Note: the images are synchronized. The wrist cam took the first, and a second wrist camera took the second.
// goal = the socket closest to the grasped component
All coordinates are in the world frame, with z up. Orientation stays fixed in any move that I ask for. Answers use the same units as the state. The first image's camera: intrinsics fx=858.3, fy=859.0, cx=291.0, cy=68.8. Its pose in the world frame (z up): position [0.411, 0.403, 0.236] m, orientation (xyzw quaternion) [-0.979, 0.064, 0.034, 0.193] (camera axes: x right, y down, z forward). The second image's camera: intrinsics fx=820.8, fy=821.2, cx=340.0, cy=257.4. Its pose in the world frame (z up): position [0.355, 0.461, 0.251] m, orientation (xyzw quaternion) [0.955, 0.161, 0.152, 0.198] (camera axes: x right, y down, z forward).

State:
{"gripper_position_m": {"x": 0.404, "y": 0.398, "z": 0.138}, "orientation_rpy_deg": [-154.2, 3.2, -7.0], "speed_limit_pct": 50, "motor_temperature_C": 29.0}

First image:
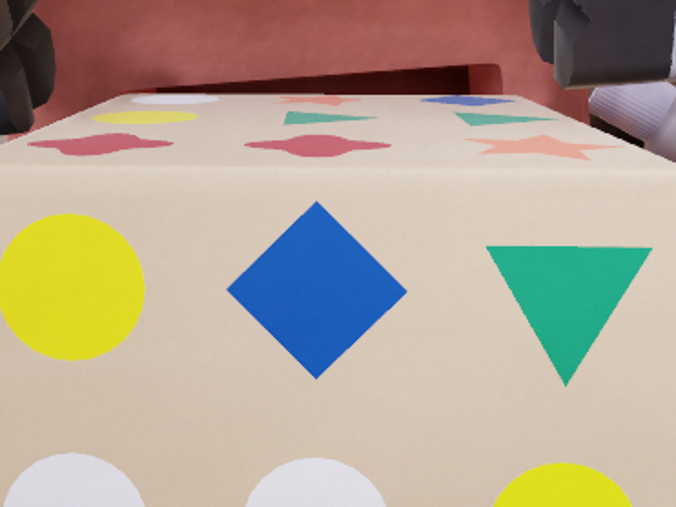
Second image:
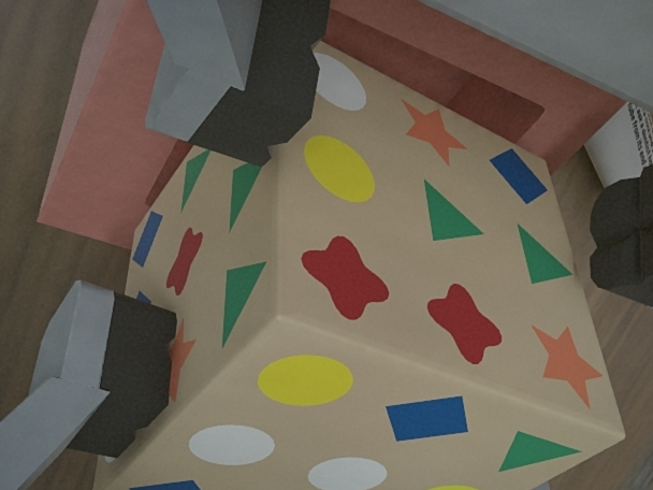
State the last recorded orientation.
[-154.2, 3.2, -7.0]
